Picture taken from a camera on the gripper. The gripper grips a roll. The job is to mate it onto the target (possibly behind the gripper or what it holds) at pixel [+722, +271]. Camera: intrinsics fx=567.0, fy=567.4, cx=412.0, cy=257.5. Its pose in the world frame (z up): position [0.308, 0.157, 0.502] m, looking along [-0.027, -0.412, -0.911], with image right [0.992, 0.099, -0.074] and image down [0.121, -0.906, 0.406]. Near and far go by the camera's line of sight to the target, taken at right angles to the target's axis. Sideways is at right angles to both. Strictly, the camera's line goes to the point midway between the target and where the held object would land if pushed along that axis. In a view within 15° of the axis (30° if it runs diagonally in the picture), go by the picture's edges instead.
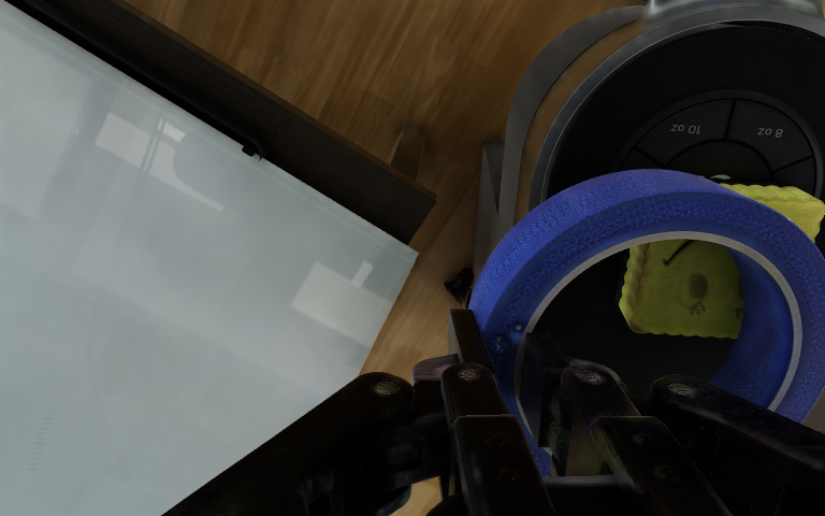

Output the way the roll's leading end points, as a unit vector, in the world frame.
[-0.10, -0.06, -0.99]
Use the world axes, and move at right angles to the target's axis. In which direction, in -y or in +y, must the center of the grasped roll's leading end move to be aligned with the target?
+y
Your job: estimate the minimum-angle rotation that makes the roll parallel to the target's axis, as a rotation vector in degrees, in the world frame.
[3, -6, 0]
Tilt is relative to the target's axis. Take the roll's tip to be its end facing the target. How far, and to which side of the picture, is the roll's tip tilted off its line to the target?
6.4° to the left
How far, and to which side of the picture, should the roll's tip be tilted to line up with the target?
6.4° to the right
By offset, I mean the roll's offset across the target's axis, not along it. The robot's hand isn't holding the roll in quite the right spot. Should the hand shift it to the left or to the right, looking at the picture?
It should shift it to the right.
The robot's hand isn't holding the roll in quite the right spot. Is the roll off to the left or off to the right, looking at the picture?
It's off to the left.
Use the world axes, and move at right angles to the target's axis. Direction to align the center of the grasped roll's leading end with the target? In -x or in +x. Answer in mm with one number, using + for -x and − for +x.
-28.7
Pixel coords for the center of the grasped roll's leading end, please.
(624, 326)
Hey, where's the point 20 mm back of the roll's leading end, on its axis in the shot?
(650, 359)
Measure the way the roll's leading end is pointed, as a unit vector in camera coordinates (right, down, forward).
[-0.03, -0.36, 0.93]
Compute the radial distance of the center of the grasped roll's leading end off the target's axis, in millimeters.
34.8 mm
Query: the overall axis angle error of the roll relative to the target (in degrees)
6.6°
